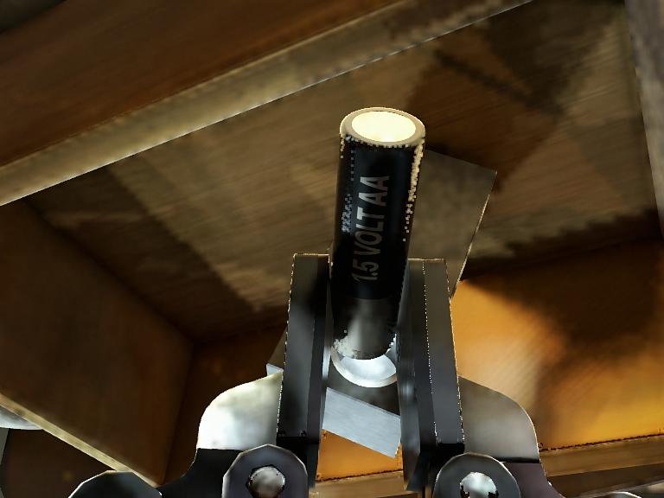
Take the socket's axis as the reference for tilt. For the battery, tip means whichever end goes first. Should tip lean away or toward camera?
away

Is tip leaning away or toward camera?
toward

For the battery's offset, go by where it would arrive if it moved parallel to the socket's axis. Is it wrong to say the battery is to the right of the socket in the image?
Yes

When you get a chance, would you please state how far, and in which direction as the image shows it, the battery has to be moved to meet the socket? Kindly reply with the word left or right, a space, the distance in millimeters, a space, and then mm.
right 3 mm
